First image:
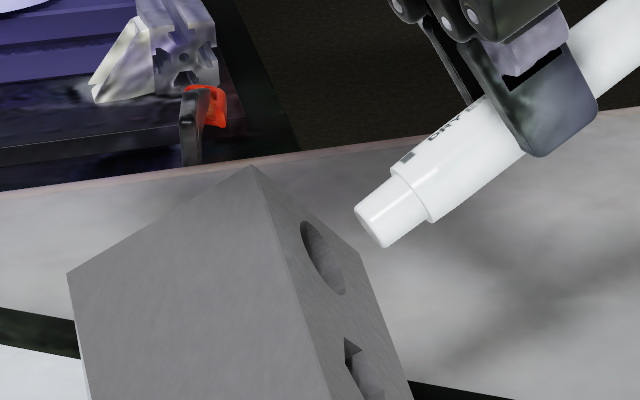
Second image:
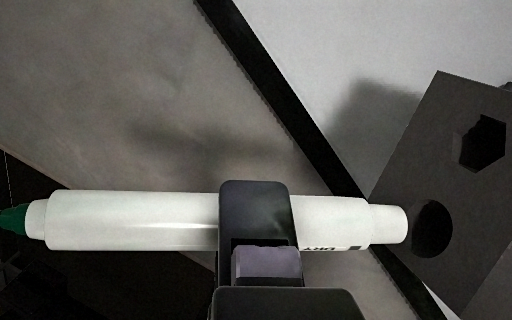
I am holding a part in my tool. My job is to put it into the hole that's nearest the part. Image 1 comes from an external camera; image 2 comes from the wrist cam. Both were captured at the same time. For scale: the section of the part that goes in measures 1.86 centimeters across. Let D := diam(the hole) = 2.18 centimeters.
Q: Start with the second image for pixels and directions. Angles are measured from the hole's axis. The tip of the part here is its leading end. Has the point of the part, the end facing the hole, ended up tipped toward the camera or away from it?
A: Toward the camera
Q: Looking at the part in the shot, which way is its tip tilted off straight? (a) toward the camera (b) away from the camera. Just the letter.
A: a
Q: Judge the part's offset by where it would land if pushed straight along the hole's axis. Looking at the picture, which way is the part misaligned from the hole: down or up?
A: Down
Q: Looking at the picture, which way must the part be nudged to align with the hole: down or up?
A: Up
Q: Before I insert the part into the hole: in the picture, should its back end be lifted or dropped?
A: Lifted
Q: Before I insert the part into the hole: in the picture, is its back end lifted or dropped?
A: Dropped
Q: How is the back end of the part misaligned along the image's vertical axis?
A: Tilted down
